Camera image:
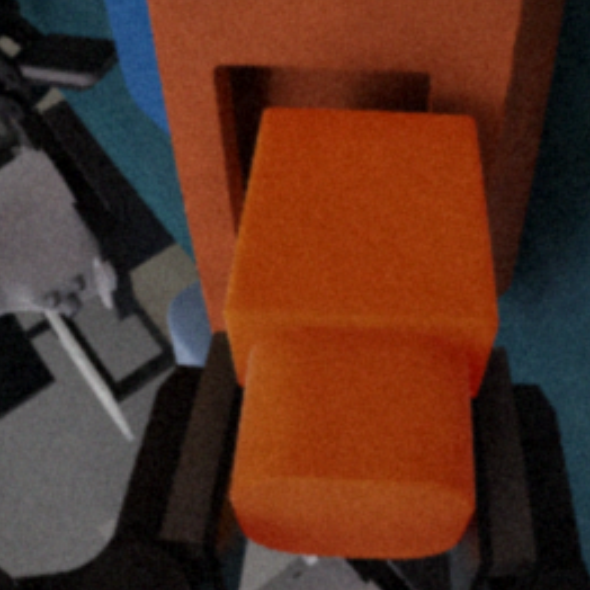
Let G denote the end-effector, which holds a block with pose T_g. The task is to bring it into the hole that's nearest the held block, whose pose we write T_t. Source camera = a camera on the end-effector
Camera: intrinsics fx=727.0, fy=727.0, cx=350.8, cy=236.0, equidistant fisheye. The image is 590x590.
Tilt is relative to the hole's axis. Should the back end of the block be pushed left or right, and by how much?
Left, 2°
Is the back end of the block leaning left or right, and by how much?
Right, 2°
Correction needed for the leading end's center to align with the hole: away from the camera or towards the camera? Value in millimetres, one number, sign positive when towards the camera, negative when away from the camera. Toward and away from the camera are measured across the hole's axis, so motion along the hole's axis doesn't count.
+1.7
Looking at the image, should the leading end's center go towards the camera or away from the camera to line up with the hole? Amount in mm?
towards, 1.7 mm
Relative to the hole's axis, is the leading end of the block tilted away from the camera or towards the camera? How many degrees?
towards, 2°
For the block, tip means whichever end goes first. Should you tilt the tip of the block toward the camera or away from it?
away
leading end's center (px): (363, 249)
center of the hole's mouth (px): (325, 221)
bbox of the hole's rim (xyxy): [212, 64, 435, 334]
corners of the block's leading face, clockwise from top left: (262, 105), (476, 114), (433, 348), (284, 342)
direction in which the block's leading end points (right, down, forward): [0.04, -0.74, 0.67]
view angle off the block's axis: 49°
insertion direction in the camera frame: [0.07, -0.72, 0.70]
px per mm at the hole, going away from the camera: 3.9
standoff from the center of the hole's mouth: 4.4 mm
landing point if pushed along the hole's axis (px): (364, 231)
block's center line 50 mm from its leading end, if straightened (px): (343, 509)
